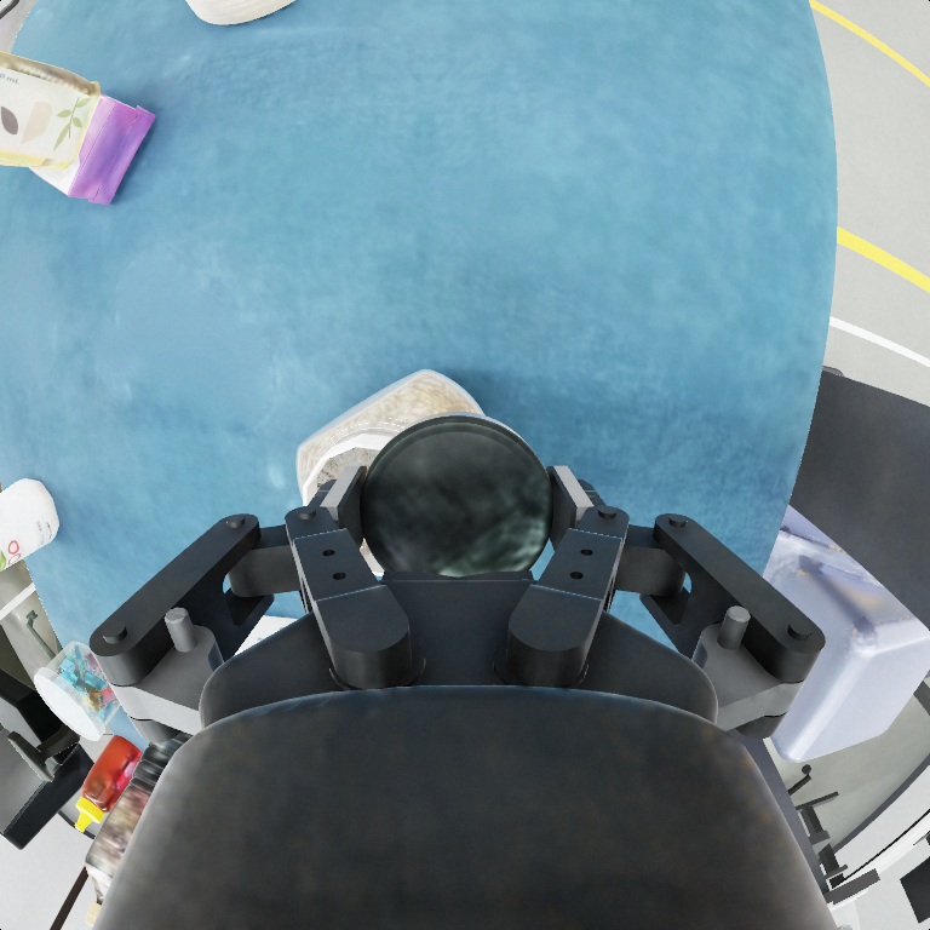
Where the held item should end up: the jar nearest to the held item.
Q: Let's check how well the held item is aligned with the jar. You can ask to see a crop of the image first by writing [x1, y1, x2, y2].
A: [260, 170, 720, 630]
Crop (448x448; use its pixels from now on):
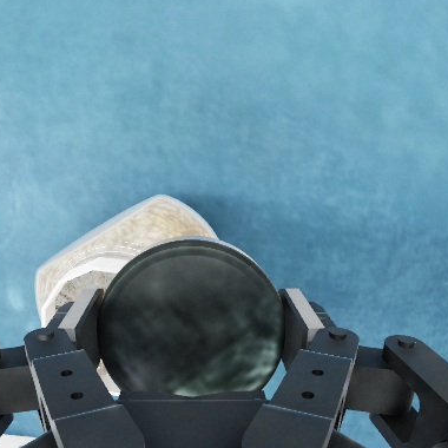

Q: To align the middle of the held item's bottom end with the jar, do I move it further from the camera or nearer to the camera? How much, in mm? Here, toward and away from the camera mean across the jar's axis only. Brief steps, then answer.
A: Leading end at (191,323), jar at (107,336)
Gap along the axis ≈ 6.2 mm
Pushed straight on, it lands at (192,316)
Its miss has a component of 46.7 px nearer to the camera
Scale that way ≈ 2.36 px/mm
Offset = 46.7 / 2.36 = 19.8 mm
Answer: further, 19.8 mm

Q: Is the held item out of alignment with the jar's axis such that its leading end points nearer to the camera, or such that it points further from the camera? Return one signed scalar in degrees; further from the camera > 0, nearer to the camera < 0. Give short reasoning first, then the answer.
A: Leading end at (191,323)
10 mm back along its center line: (191,332)
If it were straight, that would be at (189,336)
The difference has a component of 4.0 px nearer to the camera
At about 2.68 px/mm, that's 4.0 / 2.68 = 1.5 mm
Its tail end leans asin(1.5 / 10) = 9° that way, so its leading end points further from the camera
Answer: 9

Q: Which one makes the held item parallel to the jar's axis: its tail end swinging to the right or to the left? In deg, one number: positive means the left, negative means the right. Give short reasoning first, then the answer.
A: Leading end at (191,323)
10 mm back along its center line: (191,332)
If it were straight, that would be at (189,336)
The difference has a component of 0.6 px to the right
At about 2.97 px/mm, that's 0.6 / 2.97 = 0.2 mm
Its tail end leans asin(0.2 / 10) = 1° that way, so its leading end points to the left
Answer: 1

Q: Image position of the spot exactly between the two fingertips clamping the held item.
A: (191,315)

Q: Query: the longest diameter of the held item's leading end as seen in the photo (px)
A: 174 px

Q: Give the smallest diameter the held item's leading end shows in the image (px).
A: 166 px

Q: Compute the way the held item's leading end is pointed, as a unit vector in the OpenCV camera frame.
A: [-0.02, -0.22, 0.98]

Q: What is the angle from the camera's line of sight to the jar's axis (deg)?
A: 30 degrees

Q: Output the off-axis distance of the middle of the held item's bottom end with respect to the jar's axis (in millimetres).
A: 34.0 mm
